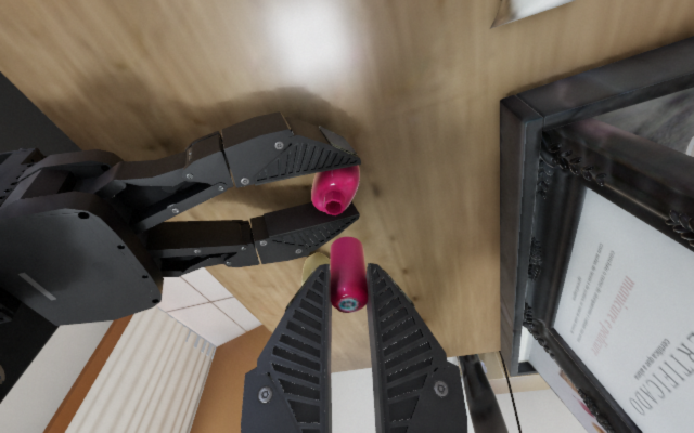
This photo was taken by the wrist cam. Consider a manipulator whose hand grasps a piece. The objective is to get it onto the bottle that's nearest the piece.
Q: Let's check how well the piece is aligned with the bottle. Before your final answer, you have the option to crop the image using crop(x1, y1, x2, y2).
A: crop(240, 130, 430, 320)
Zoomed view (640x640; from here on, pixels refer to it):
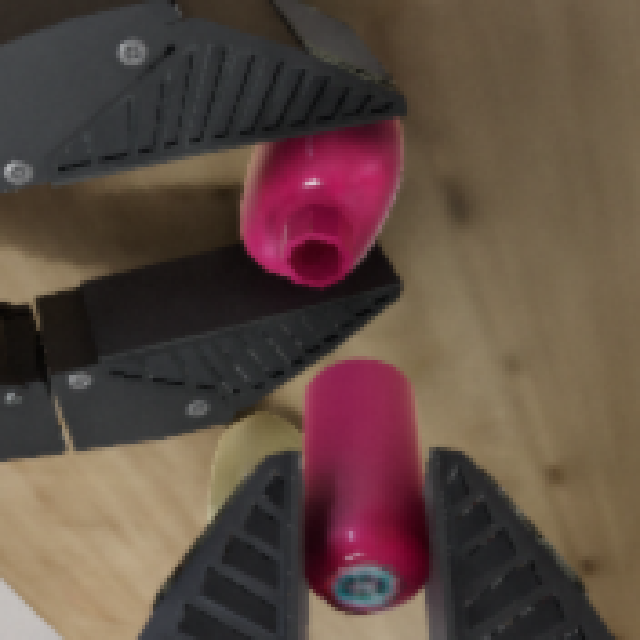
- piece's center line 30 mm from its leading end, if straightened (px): [361, 561]
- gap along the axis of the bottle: 33 mm

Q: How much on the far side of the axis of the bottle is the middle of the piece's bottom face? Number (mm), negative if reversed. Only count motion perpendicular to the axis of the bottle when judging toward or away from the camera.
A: 1

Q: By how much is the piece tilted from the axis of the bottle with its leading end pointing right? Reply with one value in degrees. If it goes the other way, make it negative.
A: -1
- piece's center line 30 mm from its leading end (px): [366, 546]
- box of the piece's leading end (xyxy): [304, 356, 415, 439]

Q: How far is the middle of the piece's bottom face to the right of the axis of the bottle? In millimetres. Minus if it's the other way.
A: 8

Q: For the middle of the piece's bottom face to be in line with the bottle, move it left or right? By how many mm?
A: left, 8 mm
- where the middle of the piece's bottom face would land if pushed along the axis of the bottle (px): [357, 266]
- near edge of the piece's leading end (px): [360, 355]
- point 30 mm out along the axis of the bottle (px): [311, 379]
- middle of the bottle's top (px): [315, 260]

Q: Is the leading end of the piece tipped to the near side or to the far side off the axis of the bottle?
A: far side

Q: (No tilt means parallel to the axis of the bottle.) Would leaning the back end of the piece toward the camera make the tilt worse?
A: Yes
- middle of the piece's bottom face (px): [359, 398]
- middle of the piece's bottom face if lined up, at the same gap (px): [311, 393]
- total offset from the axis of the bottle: 8 mm
